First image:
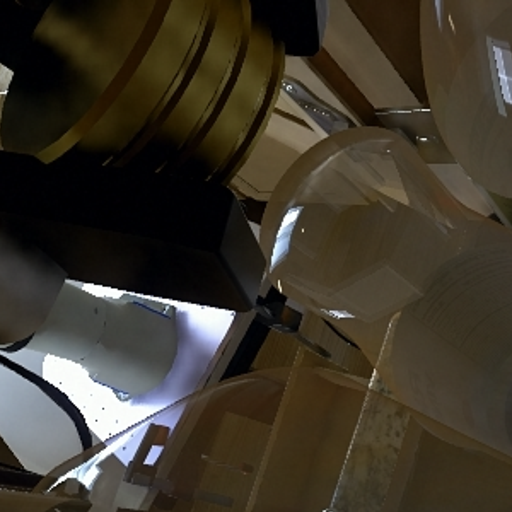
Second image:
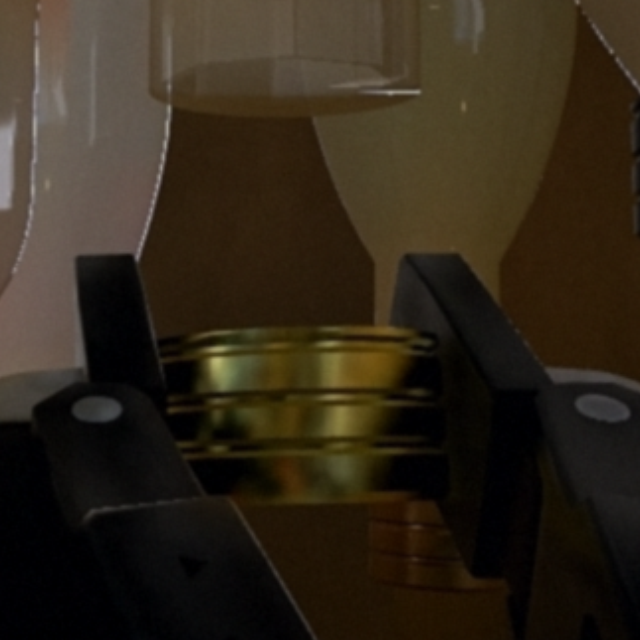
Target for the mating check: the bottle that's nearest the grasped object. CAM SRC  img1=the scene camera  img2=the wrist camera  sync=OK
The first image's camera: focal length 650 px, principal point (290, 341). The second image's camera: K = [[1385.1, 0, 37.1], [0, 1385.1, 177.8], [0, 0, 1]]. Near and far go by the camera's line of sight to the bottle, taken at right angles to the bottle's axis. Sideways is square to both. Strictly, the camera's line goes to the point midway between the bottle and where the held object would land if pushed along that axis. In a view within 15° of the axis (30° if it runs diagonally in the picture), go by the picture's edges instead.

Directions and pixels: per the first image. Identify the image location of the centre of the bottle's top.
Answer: (335, 213)
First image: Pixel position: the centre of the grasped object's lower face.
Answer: (188, 123)
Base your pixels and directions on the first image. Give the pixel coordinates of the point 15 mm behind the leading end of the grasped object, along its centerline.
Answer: (96, 51)
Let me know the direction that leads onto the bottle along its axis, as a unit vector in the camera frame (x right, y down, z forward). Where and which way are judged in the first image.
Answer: [0.58, 0.29, 0.76]
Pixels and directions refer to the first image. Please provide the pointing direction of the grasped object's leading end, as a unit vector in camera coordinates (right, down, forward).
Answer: [0.63, 0.34, 0.70]
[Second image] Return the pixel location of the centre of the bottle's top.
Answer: (282, 92)
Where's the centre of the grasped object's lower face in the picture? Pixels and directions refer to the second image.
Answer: (283, 342)
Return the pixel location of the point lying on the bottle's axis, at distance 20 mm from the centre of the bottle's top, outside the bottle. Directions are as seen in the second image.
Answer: (281, 258)
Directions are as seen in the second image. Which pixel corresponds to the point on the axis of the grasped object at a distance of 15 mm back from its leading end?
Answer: (291, 477)
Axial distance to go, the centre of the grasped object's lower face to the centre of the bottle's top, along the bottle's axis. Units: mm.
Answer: 30 mm
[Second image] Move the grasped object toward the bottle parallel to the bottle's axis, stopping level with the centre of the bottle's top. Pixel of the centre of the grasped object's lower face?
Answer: (284, 83)
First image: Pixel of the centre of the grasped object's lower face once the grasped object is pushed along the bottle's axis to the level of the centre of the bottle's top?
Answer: (310, 219)
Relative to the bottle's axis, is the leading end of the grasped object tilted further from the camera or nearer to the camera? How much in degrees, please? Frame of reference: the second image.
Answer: further, 4°
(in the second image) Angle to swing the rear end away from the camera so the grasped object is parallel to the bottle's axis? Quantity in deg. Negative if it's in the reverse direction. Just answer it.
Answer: +4
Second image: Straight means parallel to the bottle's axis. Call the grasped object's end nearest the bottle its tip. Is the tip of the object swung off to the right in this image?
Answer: No.
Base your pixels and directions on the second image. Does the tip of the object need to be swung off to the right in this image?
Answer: Yes.
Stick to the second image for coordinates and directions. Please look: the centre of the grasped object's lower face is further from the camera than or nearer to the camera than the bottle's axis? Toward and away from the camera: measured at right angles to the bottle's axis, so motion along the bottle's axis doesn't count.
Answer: nearer
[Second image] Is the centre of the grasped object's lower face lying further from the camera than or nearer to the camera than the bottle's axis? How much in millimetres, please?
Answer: nearer, 5 mm
